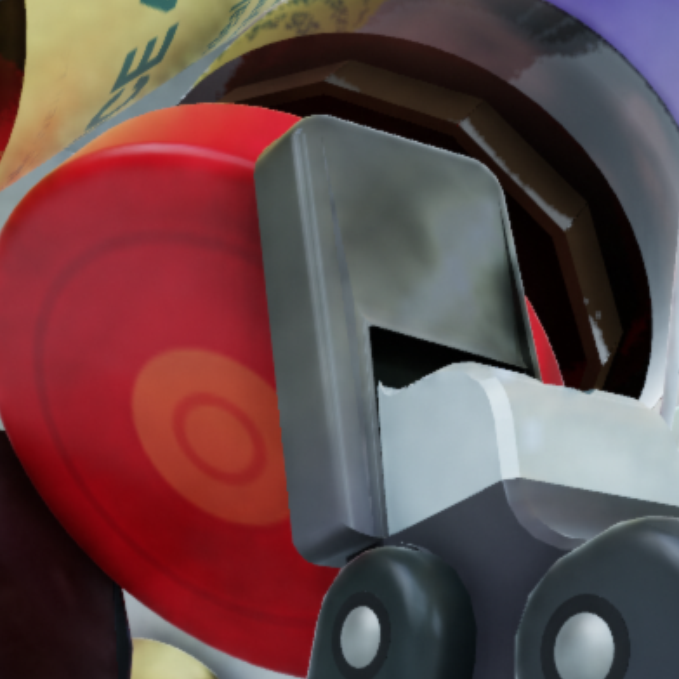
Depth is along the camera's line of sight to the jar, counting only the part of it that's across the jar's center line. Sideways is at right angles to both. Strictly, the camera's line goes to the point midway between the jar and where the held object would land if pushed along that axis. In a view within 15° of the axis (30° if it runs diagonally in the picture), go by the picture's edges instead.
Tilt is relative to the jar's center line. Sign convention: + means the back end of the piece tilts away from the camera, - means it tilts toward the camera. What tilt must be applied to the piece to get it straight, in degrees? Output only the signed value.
-4

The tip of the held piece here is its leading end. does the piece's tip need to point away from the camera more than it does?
yes

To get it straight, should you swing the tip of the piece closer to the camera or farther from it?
farther

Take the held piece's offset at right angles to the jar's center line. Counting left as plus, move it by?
-0.7 mm
